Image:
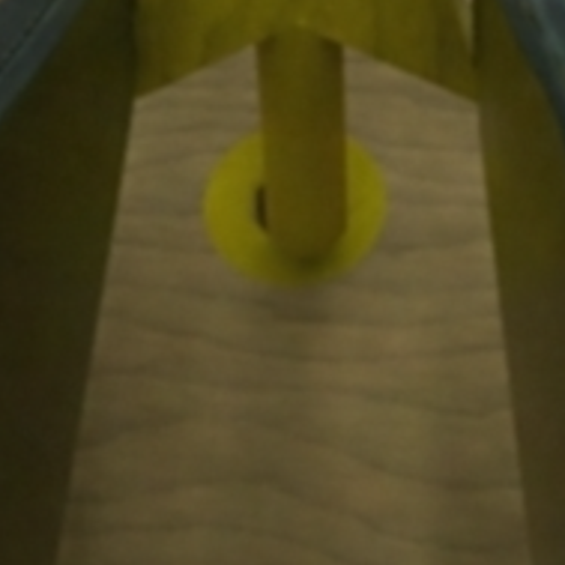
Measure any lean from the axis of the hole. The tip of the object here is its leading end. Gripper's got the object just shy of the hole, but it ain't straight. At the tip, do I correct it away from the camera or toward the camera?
Away
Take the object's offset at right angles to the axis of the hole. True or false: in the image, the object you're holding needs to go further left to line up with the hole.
True
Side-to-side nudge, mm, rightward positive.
-1.6 mm
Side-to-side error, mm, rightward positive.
1.6 mm
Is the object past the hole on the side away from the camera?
No
